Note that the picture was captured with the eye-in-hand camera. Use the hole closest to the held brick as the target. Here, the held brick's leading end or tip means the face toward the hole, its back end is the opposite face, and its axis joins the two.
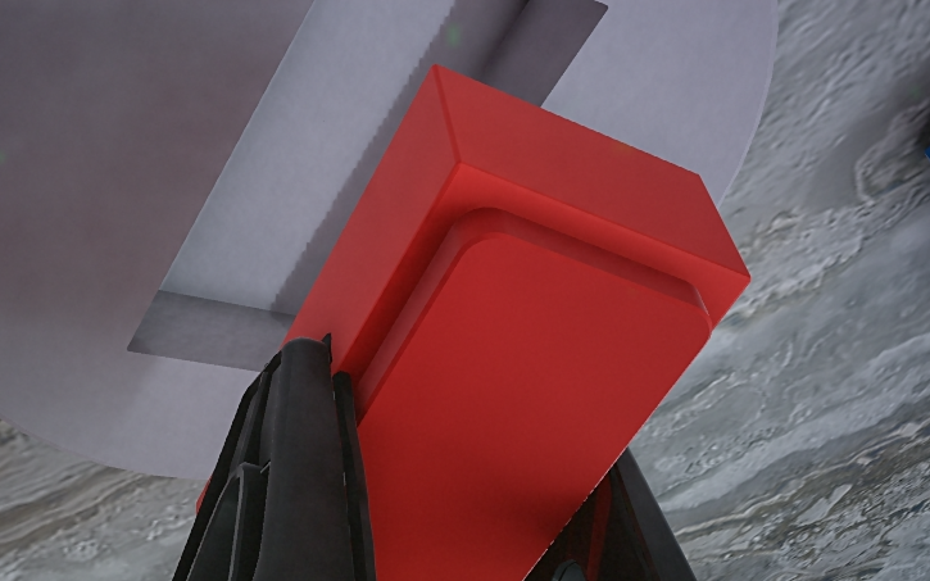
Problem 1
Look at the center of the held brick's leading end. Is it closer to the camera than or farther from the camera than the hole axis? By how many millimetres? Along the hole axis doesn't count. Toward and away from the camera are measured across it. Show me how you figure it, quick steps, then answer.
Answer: Leading end at (427, 352), hole at (354, 188)
Gap along the axis ≈ 31.4 mm
Pushed straight in, it lands at (349, 179)
Its miss has a component of 9.6 px closer to the camera
Scale that way ≈ 5.7 px/mm
Offset = 9.6 / 5.7 = 1.7 mm
Answer: 1.7 mm closer
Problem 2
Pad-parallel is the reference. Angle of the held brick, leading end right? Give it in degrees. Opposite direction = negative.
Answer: 2
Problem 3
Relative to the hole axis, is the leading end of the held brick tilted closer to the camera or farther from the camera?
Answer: Farther
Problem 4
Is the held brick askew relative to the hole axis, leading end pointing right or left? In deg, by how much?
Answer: 9 degrees right
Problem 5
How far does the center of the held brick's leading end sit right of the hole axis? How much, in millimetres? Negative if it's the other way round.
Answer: -0.1
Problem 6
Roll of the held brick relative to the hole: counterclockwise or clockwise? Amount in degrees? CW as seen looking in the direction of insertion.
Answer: 2 degrees counterclockwise
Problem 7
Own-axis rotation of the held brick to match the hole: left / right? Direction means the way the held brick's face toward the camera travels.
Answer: Right
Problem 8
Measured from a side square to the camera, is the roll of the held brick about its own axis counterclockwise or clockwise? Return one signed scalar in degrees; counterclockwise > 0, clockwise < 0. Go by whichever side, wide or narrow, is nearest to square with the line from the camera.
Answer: -35
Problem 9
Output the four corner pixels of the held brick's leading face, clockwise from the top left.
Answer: (433, 61), (701, 174), (423, 568), (195, 503)
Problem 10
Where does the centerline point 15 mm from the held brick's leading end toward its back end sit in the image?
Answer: (443, 438)
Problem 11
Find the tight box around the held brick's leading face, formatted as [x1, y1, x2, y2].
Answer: [195, 61, 701, 568]
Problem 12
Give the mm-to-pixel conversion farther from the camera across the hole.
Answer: 5.7
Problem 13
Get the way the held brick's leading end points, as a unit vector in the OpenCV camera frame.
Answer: [-0.07, -0.64, 0.76]
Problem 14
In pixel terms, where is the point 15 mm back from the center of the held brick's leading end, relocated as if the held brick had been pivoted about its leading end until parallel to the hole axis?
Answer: (472, 451)
